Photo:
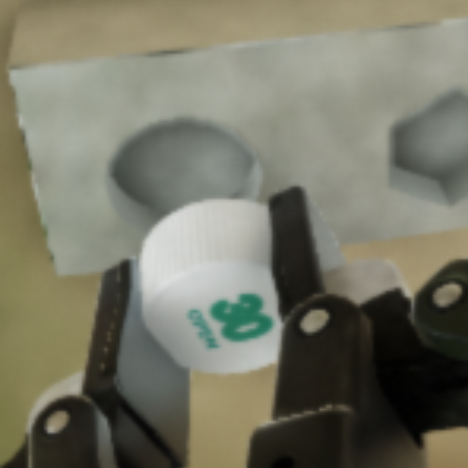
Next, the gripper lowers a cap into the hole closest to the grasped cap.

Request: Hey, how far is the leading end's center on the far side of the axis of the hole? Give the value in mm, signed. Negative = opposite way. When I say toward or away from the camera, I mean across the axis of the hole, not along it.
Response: 1.6
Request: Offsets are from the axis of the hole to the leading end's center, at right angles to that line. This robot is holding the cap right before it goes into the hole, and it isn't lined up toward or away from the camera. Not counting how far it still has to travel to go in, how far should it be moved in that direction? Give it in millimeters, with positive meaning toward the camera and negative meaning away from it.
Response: +1.6 mm
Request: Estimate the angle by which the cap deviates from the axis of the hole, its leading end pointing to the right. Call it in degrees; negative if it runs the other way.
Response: 0
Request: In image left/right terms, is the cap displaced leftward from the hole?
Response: No
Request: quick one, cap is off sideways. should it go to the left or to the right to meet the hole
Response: to the left
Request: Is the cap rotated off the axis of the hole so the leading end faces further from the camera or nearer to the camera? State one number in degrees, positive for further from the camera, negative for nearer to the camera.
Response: -2
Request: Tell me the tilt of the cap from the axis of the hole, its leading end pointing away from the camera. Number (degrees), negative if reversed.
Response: -2
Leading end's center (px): (222, 259)
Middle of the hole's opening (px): (183, 182)
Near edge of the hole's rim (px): (176, 118)
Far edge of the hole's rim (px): (190, 241)
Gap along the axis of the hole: 22.3 mm
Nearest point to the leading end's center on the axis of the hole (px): (189, 255)
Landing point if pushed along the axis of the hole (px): (213, 186)
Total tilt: 2°
